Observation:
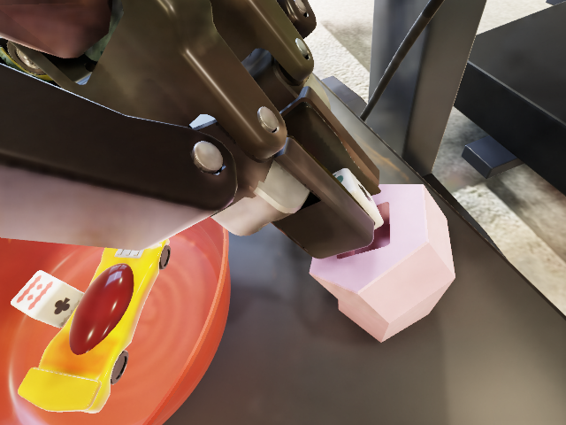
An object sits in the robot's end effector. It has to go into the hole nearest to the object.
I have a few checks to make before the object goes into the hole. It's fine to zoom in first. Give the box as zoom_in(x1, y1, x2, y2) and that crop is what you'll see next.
zoom_in(310, 150, 440, 280)
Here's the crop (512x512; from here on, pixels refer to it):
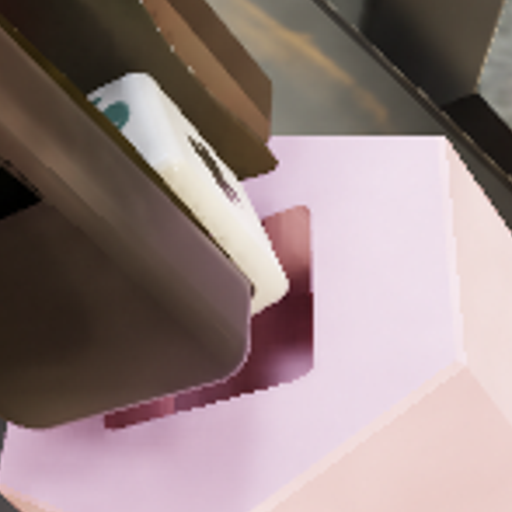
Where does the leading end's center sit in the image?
(183, 289)
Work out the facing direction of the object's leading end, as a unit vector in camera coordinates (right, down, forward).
[0.66, 0.62, 0.43]
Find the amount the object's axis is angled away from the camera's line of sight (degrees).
53.8°
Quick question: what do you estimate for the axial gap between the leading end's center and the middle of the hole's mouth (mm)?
2.0 mm
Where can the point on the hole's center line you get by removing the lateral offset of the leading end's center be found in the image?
(193, 301)
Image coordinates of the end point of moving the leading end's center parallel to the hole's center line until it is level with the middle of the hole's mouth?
(196, 304)
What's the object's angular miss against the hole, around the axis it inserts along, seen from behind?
17.9 degrees counterclockwise
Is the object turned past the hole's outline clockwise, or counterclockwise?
counterclockwise
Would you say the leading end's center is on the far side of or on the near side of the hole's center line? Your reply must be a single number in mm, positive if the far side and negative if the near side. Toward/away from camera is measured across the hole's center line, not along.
2.1
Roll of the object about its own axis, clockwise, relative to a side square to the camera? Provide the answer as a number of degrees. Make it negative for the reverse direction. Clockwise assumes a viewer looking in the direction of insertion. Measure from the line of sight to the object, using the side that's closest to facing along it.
15.6
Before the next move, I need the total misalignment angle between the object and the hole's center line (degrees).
0.9°
